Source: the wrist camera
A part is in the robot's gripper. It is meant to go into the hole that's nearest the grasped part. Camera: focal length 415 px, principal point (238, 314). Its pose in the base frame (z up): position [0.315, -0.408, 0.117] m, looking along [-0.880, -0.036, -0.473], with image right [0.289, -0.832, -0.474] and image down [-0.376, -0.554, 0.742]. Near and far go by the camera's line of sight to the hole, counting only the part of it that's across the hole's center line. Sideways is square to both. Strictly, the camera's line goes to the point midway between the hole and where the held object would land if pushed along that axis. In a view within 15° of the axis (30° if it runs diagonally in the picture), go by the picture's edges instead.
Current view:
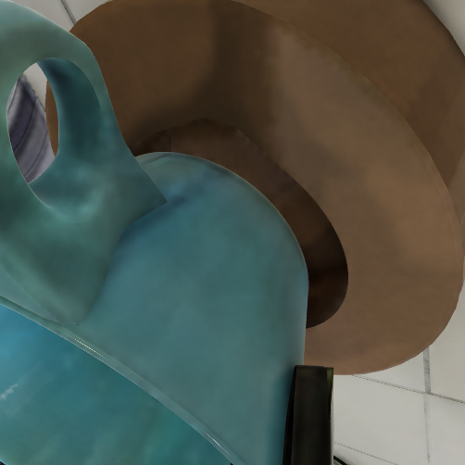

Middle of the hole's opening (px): (226, 248)
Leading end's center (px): (201, 259)
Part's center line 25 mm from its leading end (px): (159, 314)
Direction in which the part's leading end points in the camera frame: [0.39, -0.67, 0.63]
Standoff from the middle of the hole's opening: 12 mm
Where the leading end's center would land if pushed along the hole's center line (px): (221, 233)

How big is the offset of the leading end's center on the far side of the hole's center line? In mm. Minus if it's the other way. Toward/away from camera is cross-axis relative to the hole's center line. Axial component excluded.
-5

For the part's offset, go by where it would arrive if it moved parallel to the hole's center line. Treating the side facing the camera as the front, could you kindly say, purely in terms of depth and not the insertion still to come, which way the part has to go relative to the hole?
Toward the back

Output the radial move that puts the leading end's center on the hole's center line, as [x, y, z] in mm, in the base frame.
[-5.6, -3.6, 0.0]

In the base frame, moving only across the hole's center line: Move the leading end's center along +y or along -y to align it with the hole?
-y

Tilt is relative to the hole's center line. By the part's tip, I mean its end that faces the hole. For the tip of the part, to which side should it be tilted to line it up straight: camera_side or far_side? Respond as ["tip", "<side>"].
["tip", "camera_side"]

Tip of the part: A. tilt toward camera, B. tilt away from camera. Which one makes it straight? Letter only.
A

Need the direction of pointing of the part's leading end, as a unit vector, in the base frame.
[-0.19, 0.02, -0.98]

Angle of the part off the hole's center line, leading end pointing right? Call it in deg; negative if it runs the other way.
0

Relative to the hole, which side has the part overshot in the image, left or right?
Left
